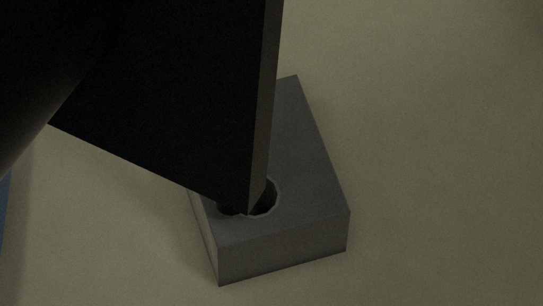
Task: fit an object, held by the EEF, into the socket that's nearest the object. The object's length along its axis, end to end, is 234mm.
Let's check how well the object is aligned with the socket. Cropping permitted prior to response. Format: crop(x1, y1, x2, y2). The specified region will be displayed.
crop(140, 140, 280, 280)
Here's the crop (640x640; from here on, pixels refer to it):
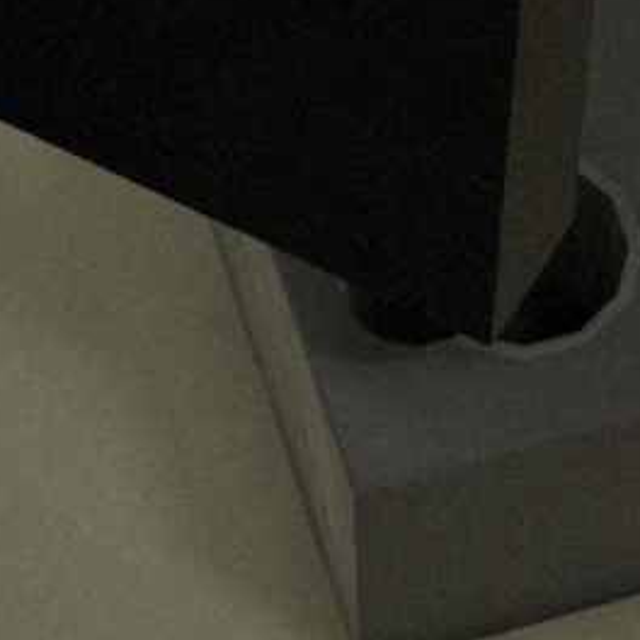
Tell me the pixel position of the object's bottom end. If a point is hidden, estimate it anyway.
(414, 284)
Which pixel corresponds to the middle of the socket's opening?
(520, 249)
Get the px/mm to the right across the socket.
16.4
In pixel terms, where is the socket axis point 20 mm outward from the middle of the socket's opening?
(521, 82)
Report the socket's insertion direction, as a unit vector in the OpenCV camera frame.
[-0.01, 0.51, 0.86]
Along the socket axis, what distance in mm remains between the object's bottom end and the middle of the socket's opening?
5.9 mm
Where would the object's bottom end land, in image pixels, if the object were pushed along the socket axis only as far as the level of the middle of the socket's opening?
(415, 331)
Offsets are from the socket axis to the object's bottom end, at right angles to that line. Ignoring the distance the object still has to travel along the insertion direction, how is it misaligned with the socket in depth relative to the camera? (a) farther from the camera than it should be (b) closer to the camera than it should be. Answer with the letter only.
b
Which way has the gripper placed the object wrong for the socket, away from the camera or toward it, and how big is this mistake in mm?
Toward the camera, 5.6 mm.
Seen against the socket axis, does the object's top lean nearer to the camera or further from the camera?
Further
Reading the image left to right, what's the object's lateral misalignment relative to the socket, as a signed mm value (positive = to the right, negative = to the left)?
-6.4 mm
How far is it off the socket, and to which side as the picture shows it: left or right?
6.4 mm to the left
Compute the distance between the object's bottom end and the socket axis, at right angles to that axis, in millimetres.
8.5 mm
